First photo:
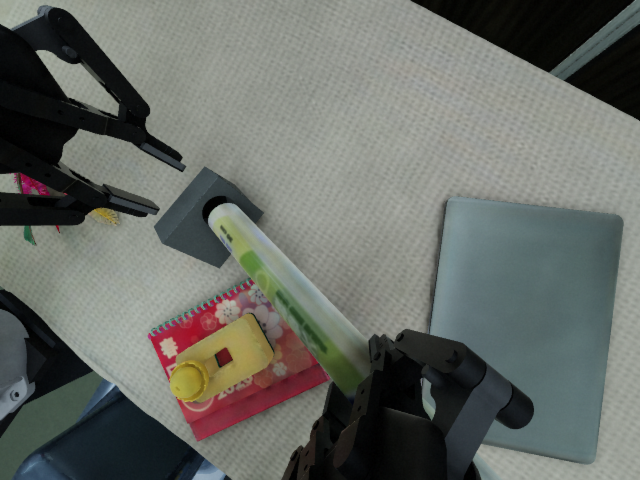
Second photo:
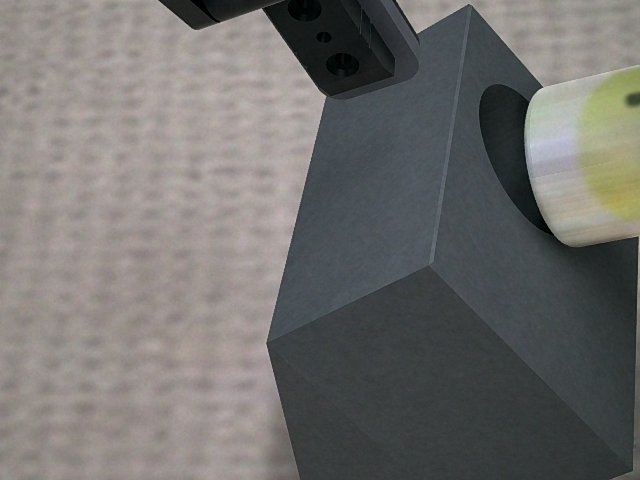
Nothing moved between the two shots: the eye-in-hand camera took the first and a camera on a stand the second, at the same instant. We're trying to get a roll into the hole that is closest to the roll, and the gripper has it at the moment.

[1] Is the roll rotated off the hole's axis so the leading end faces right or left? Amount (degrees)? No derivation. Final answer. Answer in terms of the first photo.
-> left, 3°
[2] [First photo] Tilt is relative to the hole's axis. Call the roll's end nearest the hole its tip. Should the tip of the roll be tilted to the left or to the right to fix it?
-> The tip should be tilted to the right.
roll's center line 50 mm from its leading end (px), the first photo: (247, 243)
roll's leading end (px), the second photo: (555, 168)
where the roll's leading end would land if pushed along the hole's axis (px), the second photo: (540, 176)
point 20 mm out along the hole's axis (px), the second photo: (601, 122)
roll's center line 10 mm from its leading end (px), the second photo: (595, 160)
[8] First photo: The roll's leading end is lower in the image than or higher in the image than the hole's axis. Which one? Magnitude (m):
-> lower, 0.005 m
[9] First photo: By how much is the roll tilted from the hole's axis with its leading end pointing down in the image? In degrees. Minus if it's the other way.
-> -13
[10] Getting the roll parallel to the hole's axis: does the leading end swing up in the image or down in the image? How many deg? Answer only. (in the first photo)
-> down, 13°
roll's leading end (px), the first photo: (224, 216)
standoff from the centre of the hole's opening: 0.004 m
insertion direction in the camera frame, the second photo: [-0.75, 0.39, 0.53]
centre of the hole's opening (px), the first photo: (220, 212)
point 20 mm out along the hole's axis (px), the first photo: (227, 218)
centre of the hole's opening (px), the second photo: (528, 159)
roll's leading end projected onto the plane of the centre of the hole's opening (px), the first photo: (222, 215)
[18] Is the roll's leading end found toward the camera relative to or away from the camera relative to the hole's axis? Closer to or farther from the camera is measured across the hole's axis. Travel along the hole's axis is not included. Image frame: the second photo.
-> away
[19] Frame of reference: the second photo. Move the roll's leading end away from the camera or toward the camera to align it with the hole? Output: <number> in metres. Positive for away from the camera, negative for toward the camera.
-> -0.001
